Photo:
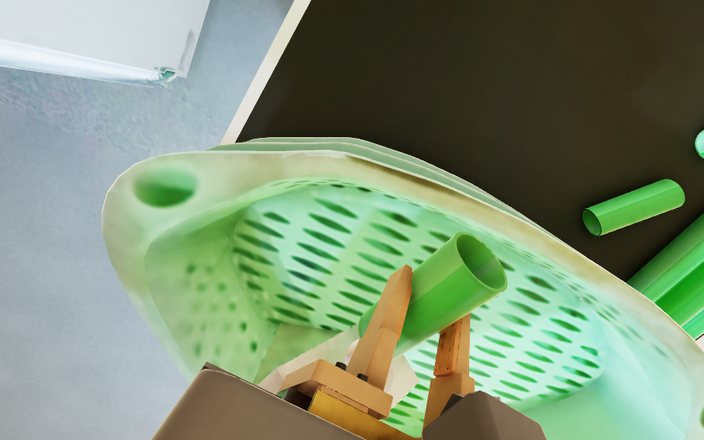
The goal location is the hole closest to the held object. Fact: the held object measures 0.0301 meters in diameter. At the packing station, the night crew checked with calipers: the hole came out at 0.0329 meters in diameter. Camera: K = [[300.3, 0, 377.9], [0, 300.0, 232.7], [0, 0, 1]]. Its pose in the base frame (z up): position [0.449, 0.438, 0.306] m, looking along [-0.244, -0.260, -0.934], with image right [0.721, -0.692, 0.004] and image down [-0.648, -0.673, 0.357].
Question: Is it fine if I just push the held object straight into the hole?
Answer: Not yet. Move the held object 11.6 mm toward the bottom of the picture and 6.1 mm toward the viewer. Then guide it straight in.

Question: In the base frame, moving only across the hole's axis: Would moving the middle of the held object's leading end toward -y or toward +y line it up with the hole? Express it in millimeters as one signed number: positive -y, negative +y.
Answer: 6.1

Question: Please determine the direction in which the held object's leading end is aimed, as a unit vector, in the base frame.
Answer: [-0.93, -0.18, -0.33]

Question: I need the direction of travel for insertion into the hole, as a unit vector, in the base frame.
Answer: [-0.92, -0.17, -0.35]

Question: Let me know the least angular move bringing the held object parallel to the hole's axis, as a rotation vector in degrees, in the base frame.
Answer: [0, -1, 0]
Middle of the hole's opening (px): (370, 366)
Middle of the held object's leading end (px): (381, 333)
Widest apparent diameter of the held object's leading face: 56 px
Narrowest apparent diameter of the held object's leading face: 40 px
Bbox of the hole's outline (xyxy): [344, 337, 393, 398]
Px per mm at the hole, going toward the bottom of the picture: 1.9
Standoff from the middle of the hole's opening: 15.2 mm
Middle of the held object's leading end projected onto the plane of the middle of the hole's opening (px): (367, 343)
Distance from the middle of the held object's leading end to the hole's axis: 13.1 mm
